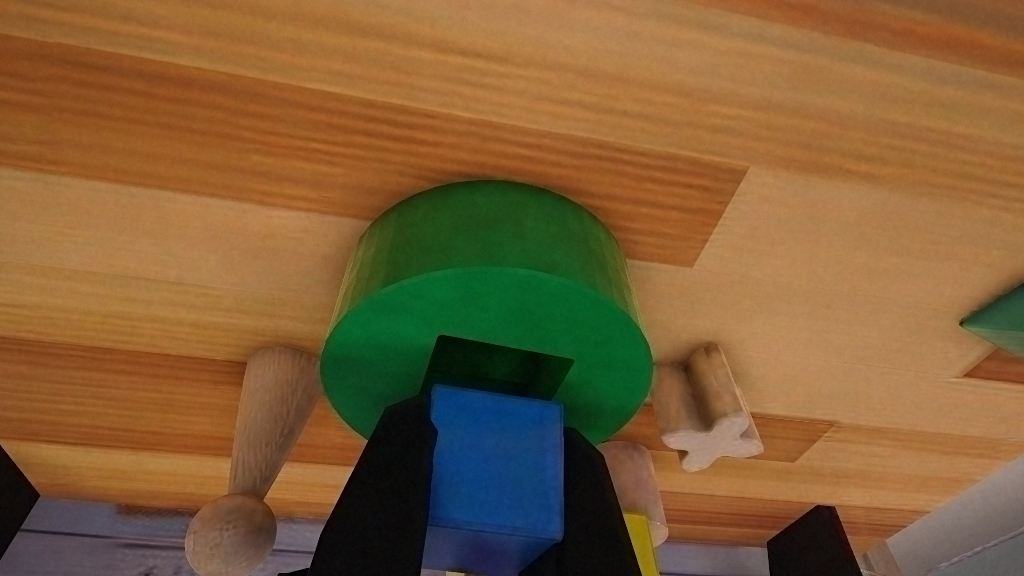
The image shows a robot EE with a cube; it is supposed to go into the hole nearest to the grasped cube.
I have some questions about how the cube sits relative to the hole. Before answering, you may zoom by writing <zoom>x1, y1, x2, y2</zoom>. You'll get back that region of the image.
<zoom>300, 256, 620, 576</zoom>
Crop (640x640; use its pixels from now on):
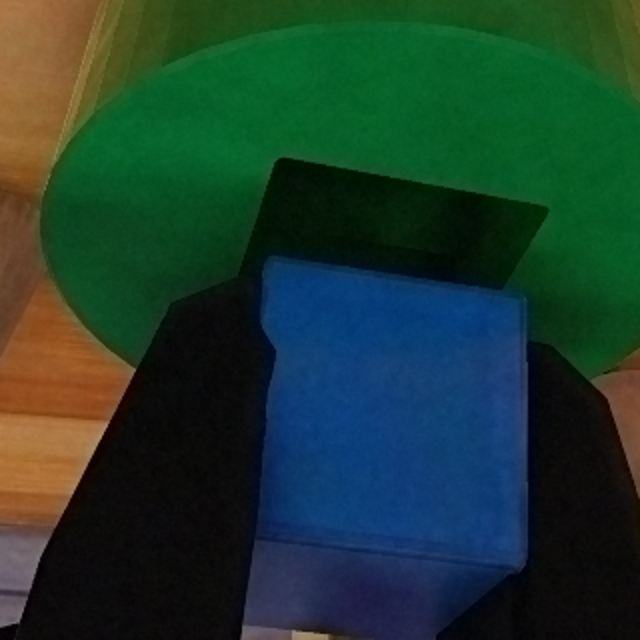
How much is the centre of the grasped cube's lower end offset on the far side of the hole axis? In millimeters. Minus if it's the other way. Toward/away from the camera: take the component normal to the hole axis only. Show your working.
Leading end at (376, 337), hole at (377, 271)
Gap along the axis ≈ 6.0 mm
Pushed straight in, it lands at (377, 294)
Its miss has a component of 23.8 px away from the camera
Scale that way ≈ 4.92 px/mm
Offset = 23.8 / 4.92 = 4.8 mm
Answer: +4.8
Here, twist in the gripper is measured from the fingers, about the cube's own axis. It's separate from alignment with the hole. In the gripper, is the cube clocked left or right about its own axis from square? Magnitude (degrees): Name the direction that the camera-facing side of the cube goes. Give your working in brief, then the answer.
Across its leading end, its midline runs from (255, 319) to (495, 355)
Square in the fingers, that would run from (257, 313) to (491, 361)
So it's rolled about 6° left
Answer: Left, 6°
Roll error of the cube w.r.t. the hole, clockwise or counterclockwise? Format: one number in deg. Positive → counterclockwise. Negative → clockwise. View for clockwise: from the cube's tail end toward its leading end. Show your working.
Across its leading end, its midline runs from (255, 319) to (495, 355)
Matched to the hole, that would run from (257, 313) to (491, 361)
So it's rolled about 7° counterclockwise
Answer: +7
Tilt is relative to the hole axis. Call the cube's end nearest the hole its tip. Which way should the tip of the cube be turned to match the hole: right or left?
Left
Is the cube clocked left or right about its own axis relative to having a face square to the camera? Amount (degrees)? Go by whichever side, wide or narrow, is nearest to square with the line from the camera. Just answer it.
Right, 6°
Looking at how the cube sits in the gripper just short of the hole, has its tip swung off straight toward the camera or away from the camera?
Its tip has swung 4° toward the camera.
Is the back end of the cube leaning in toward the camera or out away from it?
away
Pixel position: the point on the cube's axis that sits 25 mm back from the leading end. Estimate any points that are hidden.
(355, 558)
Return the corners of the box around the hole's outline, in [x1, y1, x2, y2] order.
[220, 155, 552, 363]
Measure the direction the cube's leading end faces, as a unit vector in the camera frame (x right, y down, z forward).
[0.06, -0.74, 0.67]
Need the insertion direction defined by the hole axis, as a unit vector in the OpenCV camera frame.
[-0.02, -0.69, 0.73]
